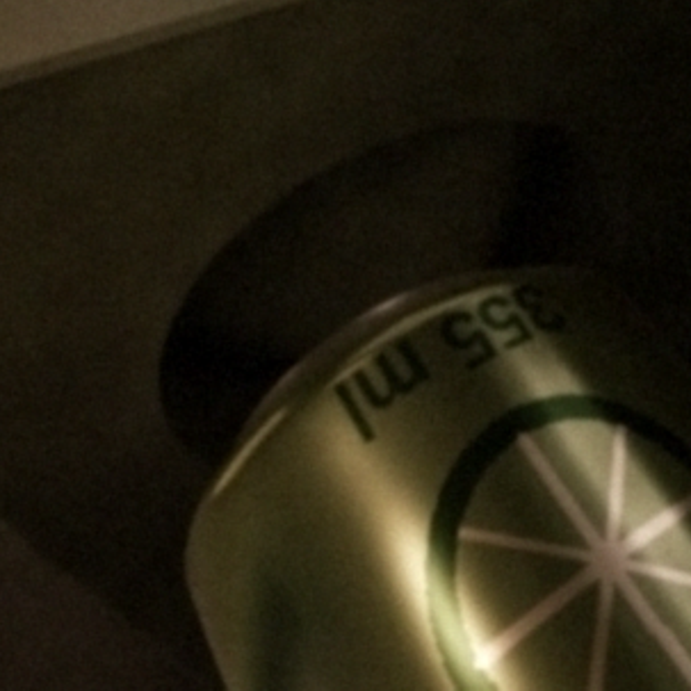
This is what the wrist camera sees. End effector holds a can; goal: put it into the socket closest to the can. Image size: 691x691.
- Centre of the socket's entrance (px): (423, 322)
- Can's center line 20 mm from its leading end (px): (477, 514)
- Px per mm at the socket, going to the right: 7.3
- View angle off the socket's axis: 56 degrees
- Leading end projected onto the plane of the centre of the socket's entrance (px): (388, 367)
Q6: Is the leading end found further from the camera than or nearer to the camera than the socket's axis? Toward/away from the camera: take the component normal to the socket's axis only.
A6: Further
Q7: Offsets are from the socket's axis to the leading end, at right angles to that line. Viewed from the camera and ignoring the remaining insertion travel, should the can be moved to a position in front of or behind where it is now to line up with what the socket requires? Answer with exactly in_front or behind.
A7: in_front
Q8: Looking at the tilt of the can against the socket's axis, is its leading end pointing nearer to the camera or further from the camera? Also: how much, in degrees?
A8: 6 degrees nearer
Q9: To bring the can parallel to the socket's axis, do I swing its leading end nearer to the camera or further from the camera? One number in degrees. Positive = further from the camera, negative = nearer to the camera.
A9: 6
